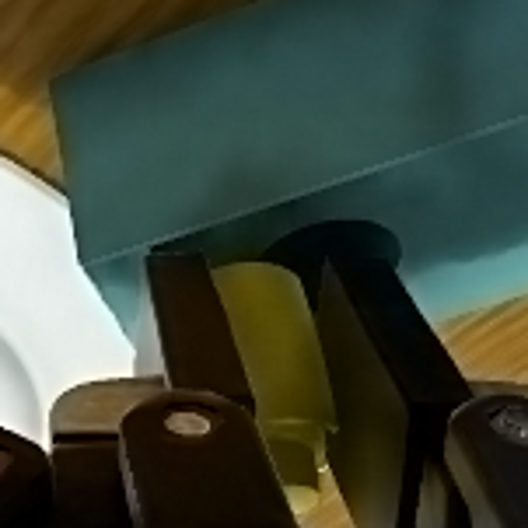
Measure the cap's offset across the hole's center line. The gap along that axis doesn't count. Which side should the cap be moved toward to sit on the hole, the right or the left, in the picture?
right

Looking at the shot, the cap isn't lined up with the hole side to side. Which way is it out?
Left

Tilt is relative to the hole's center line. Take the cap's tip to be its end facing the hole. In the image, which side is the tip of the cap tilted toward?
Right

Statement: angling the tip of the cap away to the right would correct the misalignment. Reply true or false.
false

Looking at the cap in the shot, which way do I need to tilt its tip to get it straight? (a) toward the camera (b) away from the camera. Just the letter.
b

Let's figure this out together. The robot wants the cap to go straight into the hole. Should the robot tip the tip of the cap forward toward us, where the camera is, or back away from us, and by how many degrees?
Back away from us, 4 degrees.
